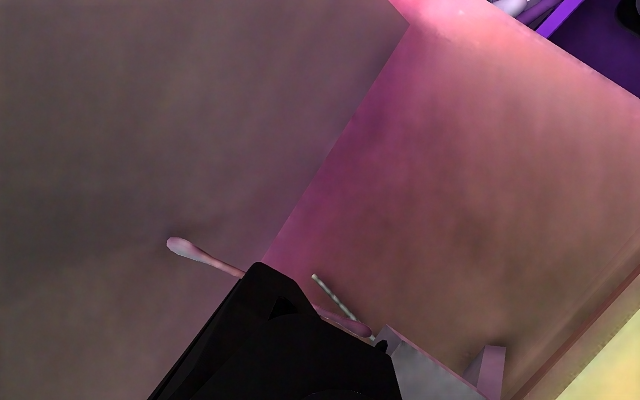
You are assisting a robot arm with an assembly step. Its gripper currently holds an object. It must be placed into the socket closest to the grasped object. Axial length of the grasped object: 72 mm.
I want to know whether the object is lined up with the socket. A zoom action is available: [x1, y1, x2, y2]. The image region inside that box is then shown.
[300, 250, 420, 370]
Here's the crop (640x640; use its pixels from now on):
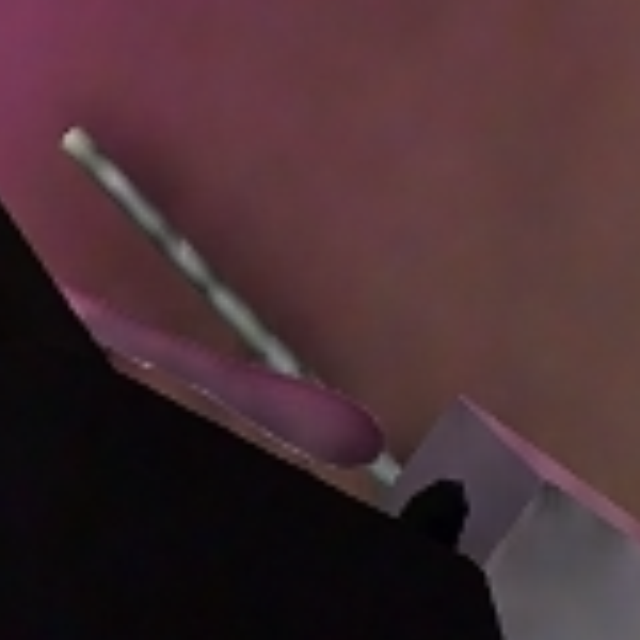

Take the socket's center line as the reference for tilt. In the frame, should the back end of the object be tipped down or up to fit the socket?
up

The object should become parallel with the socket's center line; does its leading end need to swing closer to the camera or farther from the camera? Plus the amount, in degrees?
Closer, 11.4°

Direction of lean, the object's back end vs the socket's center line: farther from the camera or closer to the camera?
Closer

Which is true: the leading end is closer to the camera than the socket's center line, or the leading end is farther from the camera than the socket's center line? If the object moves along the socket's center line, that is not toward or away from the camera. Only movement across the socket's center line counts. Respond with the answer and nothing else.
Farther

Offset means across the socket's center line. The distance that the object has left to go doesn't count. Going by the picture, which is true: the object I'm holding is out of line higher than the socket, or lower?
higher

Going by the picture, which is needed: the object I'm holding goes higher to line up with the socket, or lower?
lower

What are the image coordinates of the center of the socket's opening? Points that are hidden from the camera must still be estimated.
[421, 538]

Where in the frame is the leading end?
[377, 449]

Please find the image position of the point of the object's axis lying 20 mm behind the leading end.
[120, 332]

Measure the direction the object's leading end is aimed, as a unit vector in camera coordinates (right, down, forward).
[0.76, 0.44, 0.48]

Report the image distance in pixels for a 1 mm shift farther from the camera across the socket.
8.9

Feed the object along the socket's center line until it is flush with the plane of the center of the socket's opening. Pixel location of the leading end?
[382, 453]
